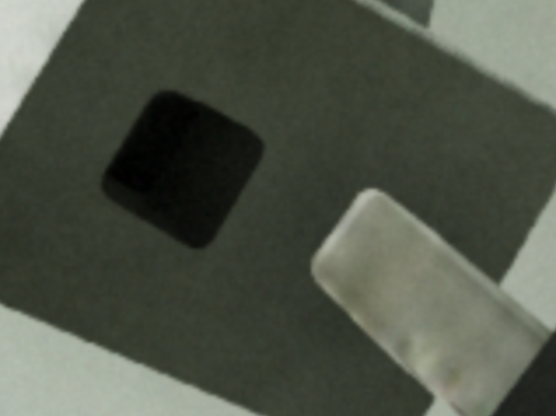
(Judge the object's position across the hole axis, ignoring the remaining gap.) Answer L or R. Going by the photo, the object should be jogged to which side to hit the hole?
L
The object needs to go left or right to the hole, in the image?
Left
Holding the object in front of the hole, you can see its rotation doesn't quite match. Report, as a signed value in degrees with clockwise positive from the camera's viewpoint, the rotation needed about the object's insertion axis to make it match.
-7.0 degrees
